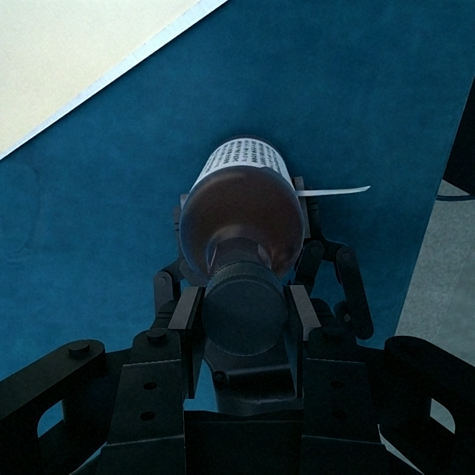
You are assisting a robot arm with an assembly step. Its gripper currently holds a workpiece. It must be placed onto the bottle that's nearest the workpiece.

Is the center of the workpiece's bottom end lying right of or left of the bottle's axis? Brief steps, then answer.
Leading end at [244, 297], bottle at [238, 273]
Gap along the axis ≈ 14.6 mm
Pushed straight on, it lands at [245, 280]
Its miss has a component of 6.8 px right
Scale that way ≈ 2.45 px/mm
Offset = 6.8 / 2.45 = 2.8 mm
=> right

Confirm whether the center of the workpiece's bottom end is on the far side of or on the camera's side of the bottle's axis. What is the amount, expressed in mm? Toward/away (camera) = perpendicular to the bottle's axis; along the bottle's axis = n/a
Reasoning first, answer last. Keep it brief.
Leading end at [244, 297], bottle at [238, 273]
Gap along the axis ≈ 14.6 mm
Pushed straight on, it lands at [245, 280]
Its miss has a component of 6.7 px away from the camera
Scale that way ≈ 2.21 px/mm
Offset = 6.7 / 2.21 = 3.0 mm
=> far side, 3.0 mm

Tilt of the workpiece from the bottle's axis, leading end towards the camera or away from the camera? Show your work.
If it were straight, the workpiece would be seen about 29° from end-on
It's seen about 21° from end-on
Its tail end leans 29 - 21 = 8° towards the camera, so its leading end points away from the camera
=> away

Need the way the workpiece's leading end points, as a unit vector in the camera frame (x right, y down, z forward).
[0.02, -0.22, 0.97]

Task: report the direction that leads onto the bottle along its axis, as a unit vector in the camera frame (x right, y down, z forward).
[0.03, -0.35, 0.94]

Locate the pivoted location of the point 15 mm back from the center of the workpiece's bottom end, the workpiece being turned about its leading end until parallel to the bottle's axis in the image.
[244, 318]

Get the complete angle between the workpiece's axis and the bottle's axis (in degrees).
8°
